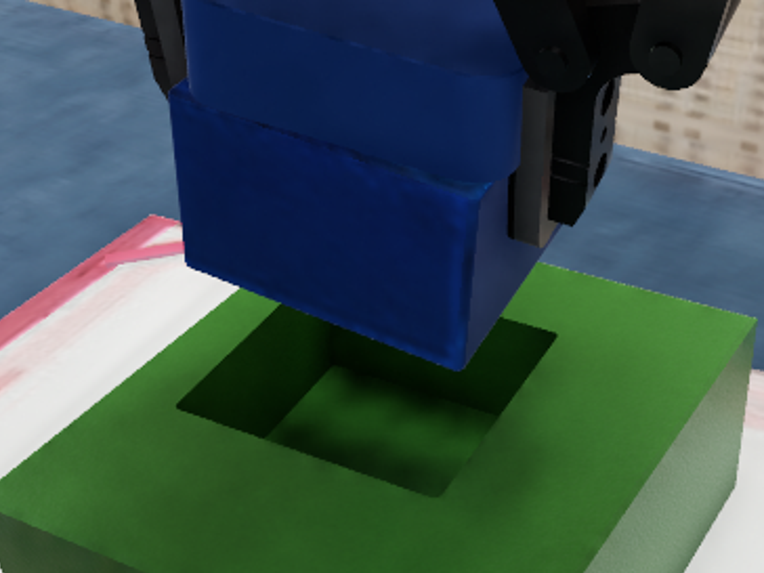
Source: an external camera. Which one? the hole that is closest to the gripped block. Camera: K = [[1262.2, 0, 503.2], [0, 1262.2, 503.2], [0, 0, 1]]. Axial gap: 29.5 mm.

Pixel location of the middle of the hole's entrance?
(372,369)
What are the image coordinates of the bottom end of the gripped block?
(382,245)
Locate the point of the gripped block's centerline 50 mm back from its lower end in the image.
(389,12)
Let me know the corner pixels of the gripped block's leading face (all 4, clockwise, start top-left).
(168,262), (320,140), (578,230), (458,375)
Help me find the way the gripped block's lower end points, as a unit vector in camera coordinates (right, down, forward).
[-0.09, 0.70, 0.71]
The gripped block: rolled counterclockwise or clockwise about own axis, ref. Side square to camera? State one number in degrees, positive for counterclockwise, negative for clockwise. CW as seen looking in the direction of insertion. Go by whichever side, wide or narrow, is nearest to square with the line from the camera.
-28
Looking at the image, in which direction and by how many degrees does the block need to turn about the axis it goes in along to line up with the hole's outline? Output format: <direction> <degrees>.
clockwise 3
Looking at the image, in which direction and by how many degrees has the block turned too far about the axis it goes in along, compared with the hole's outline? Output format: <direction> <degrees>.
counterclockwise 3
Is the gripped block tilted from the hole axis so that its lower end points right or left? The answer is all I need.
left
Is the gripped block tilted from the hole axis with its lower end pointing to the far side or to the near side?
far side
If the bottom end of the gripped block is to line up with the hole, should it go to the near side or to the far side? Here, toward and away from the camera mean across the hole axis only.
near side
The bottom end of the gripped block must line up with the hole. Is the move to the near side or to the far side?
near side
